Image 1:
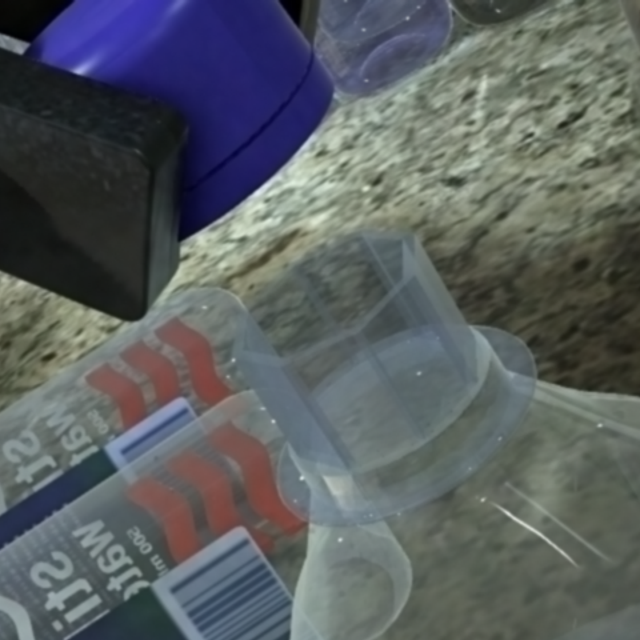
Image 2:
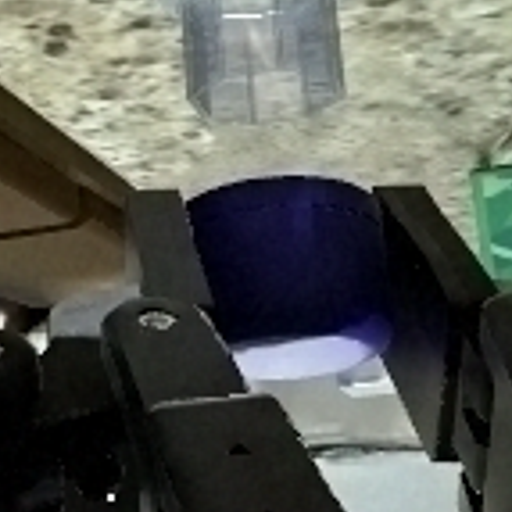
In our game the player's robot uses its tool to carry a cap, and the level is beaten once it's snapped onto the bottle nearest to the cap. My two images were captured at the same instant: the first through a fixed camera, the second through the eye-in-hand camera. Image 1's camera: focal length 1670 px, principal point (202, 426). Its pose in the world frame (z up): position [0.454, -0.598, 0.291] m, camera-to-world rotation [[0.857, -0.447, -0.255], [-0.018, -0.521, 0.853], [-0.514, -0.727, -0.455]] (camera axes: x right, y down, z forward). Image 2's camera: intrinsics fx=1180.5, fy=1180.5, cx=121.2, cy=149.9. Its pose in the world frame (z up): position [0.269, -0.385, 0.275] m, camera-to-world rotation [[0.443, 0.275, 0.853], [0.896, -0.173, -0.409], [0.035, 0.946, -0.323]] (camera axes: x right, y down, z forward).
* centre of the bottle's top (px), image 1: (322, 295)
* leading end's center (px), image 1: (220, 164)
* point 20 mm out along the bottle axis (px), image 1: (229, 147)
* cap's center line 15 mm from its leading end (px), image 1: (132, 51)
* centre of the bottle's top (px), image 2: (266, 98)
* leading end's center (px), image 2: (275, 216)
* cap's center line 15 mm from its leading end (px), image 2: (284, 318)
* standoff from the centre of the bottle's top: 18.7 mm
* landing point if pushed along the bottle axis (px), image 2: (265, 93)
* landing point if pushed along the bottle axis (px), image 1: (307, 301)
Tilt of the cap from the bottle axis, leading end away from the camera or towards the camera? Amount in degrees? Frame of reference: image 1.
3.3° towards
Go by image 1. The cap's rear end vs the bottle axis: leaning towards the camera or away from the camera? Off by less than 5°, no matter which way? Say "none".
none
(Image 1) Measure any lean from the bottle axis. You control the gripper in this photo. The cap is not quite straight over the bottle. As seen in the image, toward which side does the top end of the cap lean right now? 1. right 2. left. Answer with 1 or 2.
2
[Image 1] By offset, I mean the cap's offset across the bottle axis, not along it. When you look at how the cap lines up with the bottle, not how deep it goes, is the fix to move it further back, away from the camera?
No
